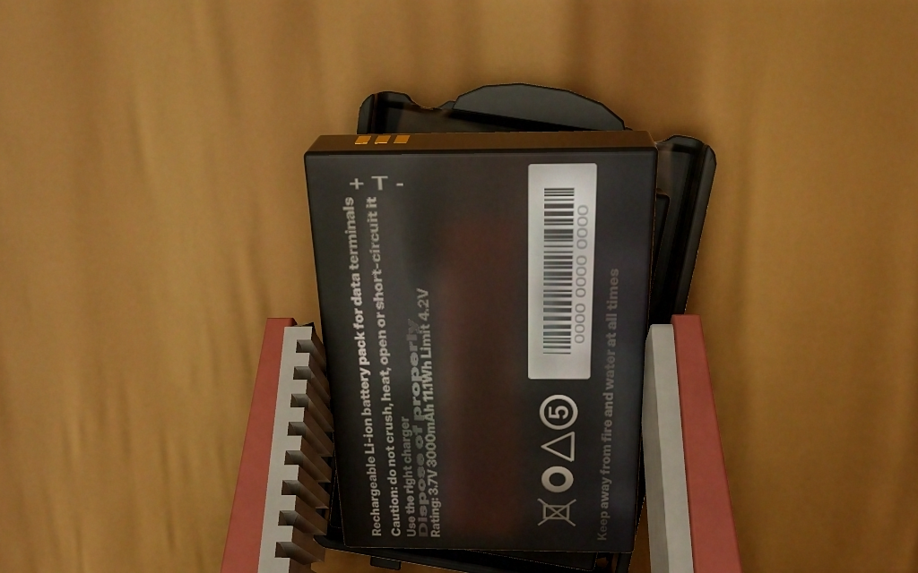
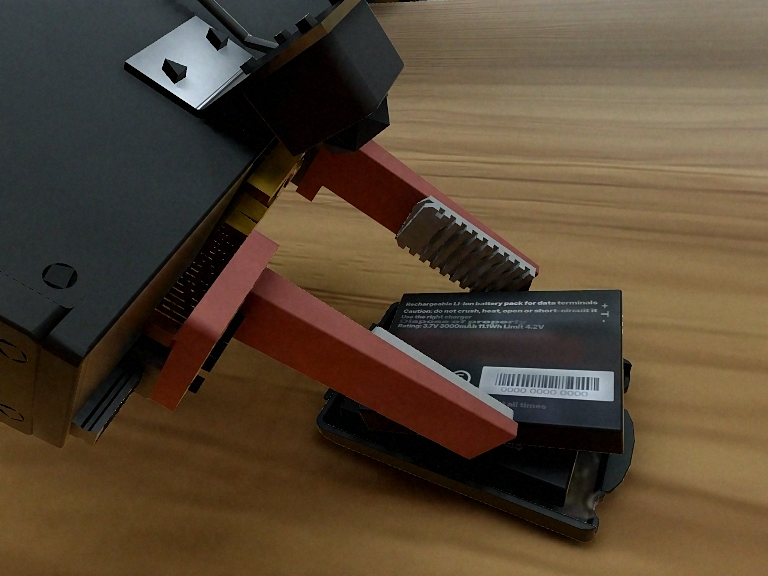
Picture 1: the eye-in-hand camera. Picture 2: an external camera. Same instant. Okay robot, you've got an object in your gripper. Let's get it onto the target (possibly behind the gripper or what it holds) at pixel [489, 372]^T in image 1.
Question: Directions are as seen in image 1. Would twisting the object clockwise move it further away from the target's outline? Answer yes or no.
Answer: No

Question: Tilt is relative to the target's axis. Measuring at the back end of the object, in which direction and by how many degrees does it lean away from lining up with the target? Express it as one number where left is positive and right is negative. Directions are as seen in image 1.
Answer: -2°

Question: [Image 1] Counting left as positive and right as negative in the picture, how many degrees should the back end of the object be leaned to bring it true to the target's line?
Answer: 2°

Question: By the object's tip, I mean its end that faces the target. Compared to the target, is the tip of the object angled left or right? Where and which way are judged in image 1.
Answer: Left.

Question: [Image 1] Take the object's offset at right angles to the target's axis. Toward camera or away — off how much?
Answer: 7.7 mm toward the camera.

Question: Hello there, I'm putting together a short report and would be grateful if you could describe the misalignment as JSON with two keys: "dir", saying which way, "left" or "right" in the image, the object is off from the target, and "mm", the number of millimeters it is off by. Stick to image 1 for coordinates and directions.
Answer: {"dir": "left", "mm": 1.4}

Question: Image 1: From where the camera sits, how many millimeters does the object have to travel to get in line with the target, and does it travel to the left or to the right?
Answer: 1.4 mm, to the right

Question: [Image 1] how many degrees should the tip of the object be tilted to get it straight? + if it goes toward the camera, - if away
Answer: -10°

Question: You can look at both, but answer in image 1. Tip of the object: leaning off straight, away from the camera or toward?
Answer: Toward
